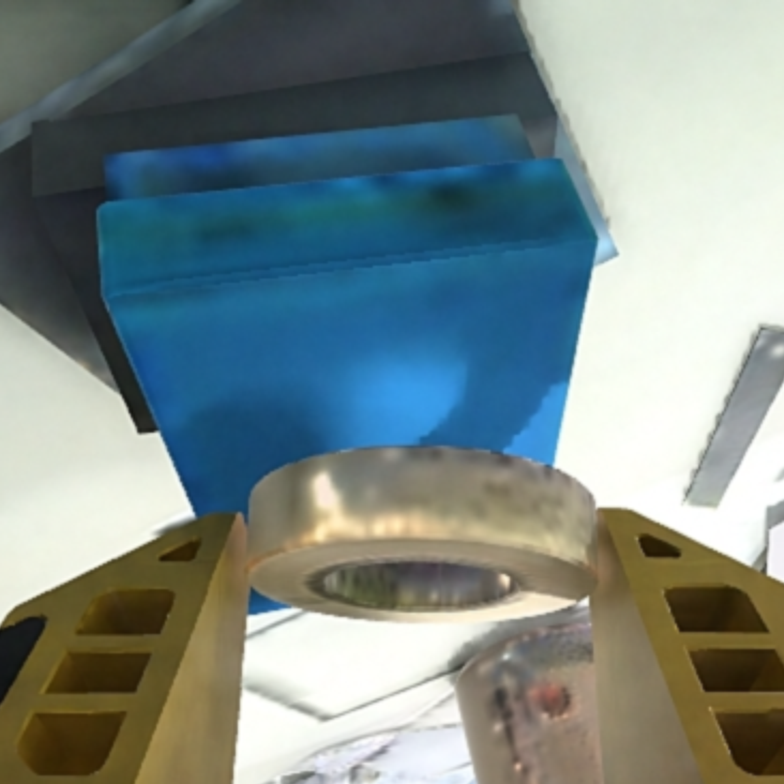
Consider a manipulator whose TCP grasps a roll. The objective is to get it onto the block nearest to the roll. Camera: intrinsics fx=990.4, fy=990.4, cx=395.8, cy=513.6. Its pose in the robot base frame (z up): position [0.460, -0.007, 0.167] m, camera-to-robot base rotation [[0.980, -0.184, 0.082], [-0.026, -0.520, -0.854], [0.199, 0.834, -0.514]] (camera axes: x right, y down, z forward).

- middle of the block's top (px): (375, 465)
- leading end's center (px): (421, 508)
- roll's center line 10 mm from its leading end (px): (420, 569)
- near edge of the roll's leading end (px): (398, 443)
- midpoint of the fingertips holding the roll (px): (420, 534)
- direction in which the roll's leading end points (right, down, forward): [0.03, -0.95, 0.31]
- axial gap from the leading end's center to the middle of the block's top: 16.4 mm
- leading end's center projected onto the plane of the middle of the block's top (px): (400, 426)
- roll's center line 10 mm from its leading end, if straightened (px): (435, 562)
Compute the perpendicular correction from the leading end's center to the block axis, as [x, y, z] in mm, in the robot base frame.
[-4.7, -10.0, 0.0]
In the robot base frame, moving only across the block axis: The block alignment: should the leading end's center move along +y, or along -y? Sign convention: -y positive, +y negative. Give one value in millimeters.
10.0
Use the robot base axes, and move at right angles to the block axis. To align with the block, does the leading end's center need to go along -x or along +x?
-x
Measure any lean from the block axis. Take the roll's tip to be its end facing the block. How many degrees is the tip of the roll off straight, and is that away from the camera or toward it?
12°, toward the camera
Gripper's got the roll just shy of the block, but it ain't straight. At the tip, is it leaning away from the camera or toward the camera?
Toward
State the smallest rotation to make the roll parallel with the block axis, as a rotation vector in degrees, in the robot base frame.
[-13, 13, 0]
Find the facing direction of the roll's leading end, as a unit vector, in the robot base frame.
[0.23, 0.23, -0.95]
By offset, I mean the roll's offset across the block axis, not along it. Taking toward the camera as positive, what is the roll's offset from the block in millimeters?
9.5 mm
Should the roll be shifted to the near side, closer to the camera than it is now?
No
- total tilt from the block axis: 19°
